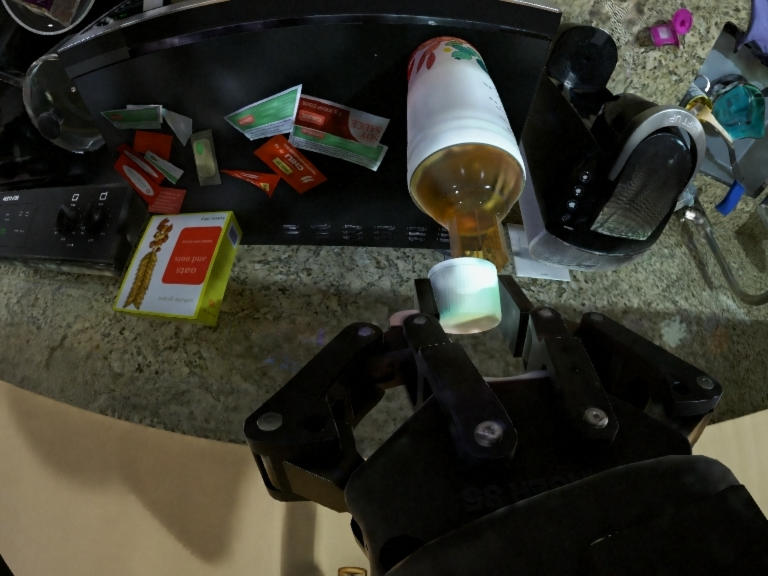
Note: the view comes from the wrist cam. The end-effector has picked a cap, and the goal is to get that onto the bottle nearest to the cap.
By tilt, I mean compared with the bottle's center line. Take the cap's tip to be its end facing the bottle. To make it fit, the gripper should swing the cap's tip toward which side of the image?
Left
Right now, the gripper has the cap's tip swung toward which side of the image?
Right
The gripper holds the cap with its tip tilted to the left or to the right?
The tip is tilted to the right.
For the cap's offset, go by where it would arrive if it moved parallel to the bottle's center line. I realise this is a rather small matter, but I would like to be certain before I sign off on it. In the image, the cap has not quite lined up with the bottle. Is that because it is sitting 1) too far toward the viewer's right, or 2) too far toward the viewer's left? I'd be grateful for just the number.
2
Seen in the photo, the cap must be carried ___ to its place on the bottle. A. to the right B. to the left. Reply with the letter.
A
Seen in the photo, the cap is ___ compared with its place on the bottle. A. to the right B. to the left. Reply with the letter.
B
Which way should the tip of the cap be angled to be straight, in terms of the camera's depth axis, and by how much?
Away from the camera, 6°
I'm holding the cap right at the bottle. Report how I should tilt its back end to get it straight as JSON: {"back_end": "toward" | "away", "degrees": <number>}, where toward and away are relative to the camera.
{"back_end": "toward", "degrees": 6}
